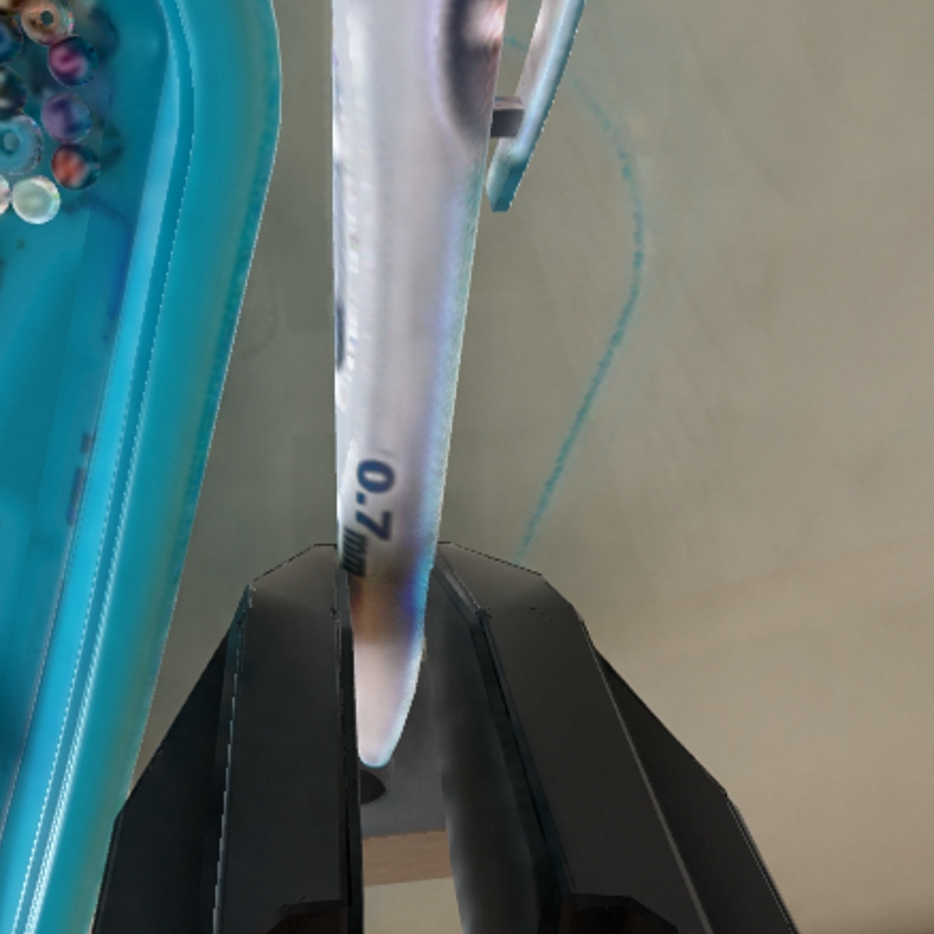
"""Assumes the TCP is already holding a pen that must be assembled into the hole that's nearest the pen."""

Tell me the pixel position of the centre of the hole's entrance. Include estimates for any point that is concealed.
(355, 764)
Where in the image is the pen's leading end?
(374, 756)
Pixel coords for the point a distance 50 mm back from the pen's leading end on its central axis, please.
(393, 472)
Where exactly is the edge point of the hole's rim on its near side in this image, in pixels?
(354, 805)
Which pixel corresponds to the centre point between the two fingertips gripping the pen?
(381, 561)
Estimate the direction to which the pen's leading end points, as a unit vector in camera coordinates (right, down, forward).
[0.01, 0.74, 0.68]
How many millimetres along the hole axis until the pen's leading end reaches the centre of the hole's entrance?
3.9 mm
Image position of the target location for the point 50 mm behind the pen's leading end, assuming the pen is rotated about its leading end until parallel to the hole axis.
(386, 580)
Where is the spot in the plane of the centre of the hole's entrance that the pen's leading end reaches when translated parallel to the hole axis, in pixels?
(374, 765)
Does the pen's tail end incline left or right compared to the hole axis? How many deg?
Right, 0.4°
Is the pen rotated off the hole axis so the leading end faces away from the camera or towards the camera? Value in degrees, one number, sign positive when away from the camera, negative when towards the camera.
-13.5
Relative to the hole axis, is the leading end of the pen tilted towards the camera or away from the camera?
Towards
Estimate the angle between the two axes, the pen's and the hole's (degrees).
13.5°
